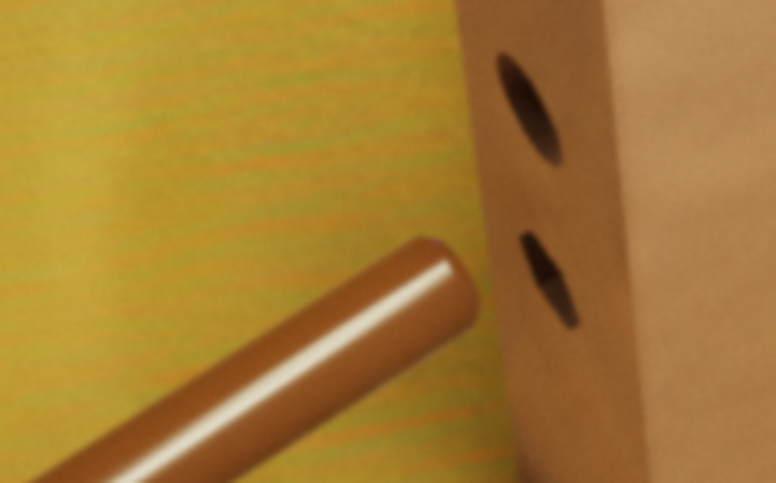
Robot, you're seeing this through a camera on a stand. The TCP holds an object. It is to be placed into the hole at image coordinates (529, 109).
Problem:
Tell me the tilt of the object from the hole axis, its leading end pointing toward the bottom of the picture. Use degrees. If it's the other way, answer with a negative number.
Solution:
-5

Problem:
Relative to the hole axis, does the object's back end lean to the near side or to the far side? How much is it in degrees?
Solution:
4° to the near side

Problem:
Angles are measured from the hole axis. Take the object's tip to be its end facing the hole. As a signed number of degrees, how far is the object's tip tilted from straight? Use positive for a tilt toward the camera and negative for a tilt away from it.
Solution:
-4°
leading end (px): [455, 274]
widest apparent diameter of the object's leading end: 110 px
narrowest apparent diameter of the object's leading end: 30 px
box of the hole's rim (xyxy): [496, 52, 562, 167]
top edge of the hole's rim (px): [499, 52]
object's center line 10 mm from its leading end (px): [318, 362]
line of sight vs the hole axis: 76°
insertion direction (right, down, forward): [0.87, -0.45, 0.23]
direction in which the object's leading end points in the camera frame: [0.81, -0.51, 0.29]
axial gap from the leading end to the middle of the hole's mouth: 8 mm
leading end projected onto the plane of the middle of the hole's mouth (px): [576, 210]
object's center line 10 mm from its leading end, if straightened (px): [309, 351]
